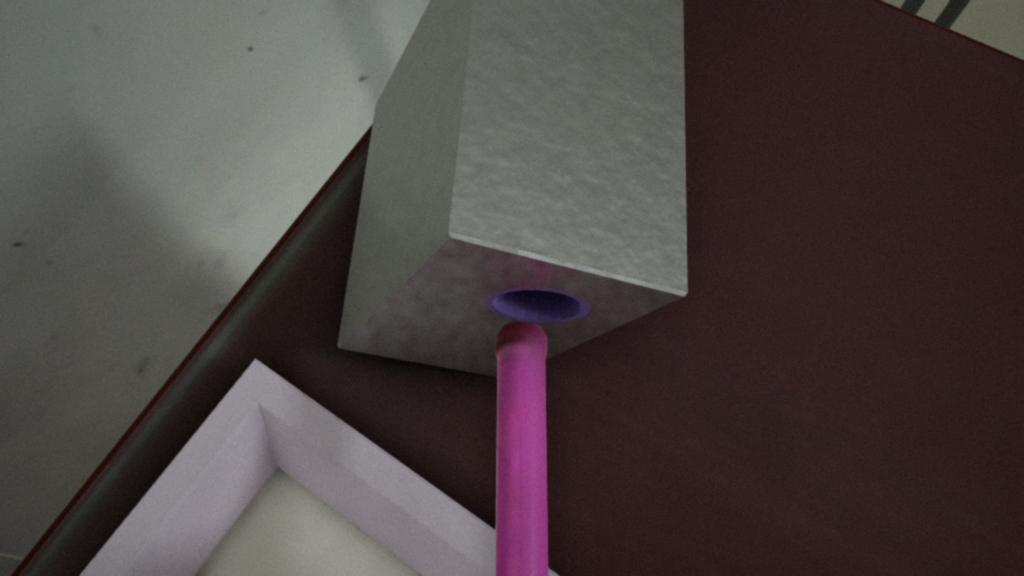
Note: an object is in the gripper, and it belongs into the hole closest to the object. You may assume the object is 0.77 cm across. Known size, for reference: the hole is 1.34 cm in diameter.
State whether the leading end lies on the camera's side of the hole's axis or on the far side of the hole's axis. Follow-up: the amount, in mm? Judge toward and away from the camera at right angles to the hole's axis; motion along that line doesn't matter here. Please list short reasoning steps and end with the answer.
Leading end at [521, 328], hole at [537, 306]
Gap along the axis ≈ 3.0 mm
Pushed straight in, it lands at [522, 309]
Its miss has a component of 4.3 px away from the camera
Scale that way ≈ 2.17 px/mm
Offset = 4.3 / 2.17 = 2.0 mm
Answer: far side, 2.0 mm
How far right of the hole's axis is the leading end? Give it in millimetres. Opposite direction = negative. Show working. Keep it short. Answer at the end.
Leading end at [521, 328], hole at [537, 306]
Gap along the axis ≈ 3.0 mm
Pushed straight in, it lands at [522, 309]
Its miss has a component of 14.8 px left
Scale that way ≈ 6.57 px/mm
Offset = 14.8 / 6.57 = 2.3 mm
Answer: -2.3
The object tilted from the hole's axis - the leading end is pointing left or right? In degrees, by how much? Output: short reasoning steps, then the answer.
Leading end at [521, 328]
30 mm back along its center line: [521, 535]
If it were straight, that would be at [506, 535]
The difference has a component of 14.7 px right
At about 7.27 px/mm, that's 14.7 / 7.27 = 2.0 mm
Its rear end leans asin(2.0 / 30) = 4° that way, so its leading end points left
Answer: left, 4°
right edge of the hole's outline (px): [582, 309]
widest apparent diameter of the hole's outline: 90 px
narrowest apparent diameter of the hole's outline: 30 px
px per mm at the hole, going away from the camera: 2.2
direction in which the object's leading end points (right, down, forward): [0.00, -0.93, 0.36]
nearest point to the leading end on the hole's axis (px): [536, 324]
